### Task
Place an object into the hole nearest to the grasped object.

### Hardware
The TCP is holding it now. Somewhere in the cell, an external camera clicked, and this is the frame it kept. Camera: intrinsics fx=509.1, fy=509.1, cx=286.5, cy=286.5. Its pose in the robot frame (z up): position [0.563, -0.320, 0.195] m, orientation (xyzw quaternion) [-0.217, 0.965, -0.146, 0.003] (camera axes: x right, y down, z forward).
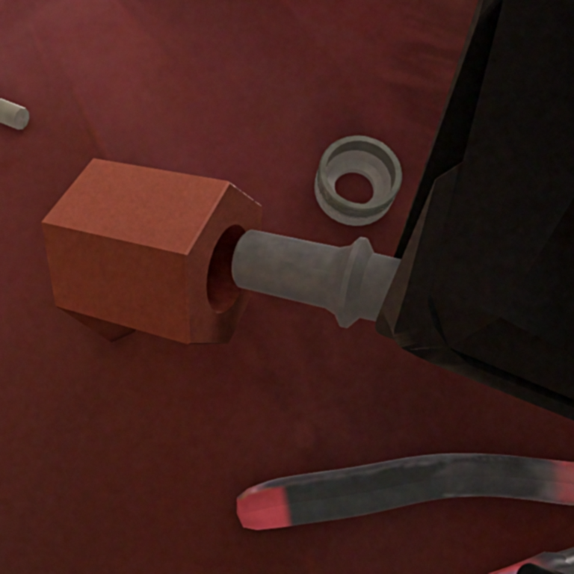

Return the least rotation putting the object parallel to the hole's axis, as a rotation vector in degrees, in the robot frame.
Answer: [0, 1, 0]

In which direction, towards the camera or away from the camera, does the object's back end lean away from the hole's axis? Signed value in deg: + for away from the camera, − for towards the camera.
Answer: 1

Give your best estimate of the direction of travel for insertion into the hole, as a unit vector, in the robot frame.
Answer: [0.95, 0.12, -0.29]

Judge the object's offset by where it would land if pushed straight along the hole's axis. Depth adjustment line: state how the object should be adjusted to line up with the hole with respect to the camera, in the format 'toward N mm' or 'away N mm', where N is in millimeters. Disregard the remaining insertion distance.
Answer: toward 3.3 mm

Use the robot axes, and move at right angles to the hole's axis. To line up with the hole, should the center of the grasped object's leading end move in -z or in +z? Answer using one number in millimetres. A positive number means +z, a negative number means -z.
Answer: 1.8

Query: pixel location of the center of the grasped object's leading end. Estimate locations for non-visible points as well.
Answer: (243, 258)

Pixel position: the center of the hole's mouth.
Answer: (229, 269)

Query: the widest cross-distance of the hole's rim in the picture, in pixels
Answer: 91 px

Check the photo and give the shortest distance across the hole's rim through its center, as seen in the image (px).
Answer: 38 px

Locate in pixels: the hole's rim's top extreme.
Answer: (239, 224)

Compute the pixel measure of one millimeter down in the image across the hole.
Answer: 3.7

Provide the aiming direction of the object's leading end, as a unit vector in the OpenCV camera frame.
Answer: [-0.93, -0.22, 0.30]

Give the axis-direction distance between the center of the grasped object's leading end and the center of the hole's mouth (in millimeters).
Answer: 1.9 mm

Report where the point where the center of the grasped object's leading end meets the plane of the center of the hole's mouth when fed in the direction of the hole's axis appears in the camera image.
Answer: (237, 256)
